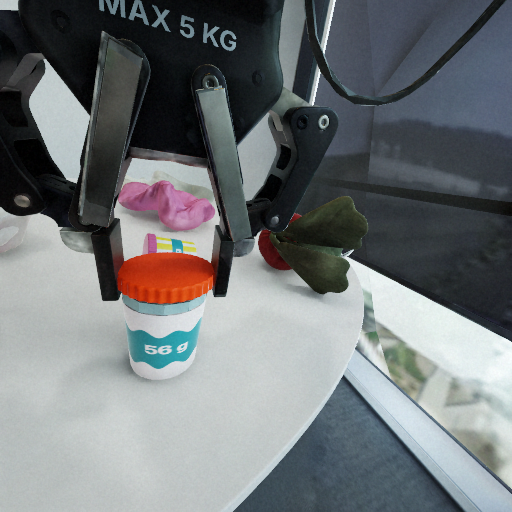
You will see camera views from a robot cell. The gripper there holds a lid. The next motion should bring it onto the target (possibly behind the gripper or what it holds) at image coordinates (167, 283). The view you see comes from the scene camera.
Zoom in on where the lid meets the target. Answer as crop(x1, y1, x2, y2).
crop(110, 210, 260, 360)
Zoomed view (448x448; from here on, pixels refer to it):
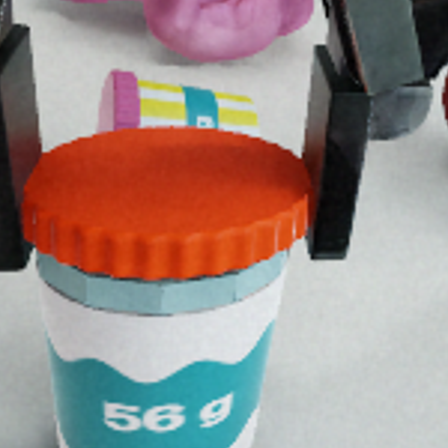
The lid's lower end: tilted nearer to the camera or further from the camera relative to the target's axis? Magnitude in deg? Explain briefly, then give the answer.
If it were straight, the lid would be seen about 63° from end-on
It's seen about 64° from end-on
Its upper end leans 64 - 63 = 1° further from the camera, so its lower end points nearer to the camera
So: Nearer, 1 deg
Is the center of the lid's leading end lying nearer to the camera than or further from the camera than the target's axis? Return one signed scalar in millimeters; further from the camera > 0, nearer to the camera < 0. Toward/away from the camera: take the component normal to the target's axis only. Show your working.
Lower end at (176, 209), target at (171, 218)
Gap along the axis ≈ 1.7 mm
Pushed straight on, it lands at (175, 216)
Its miss has a component of 1.6 px further from the camera
Scale that way ≈ 2.44 px/mm
Offset = 1.6 / 2.44 = 0.7 mm
So: 0.7
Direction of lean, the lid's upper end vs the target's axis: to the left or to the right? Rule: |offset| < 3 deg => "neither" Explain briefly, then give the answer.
Lower end at (176, 209)
10 mm back along its center line: (177, 160)
If it were straight, that would be at (178, 160)
The difference has a component of 1.4 px to the left
At about 5.74 px/mm, that's 1.4 / 5.74 = 0.2 mm
Its upper end leans asin(0.2 / 10) = 1° that way, so its lower end points to the right
So: neither
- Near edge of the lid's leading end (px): (173, 282)
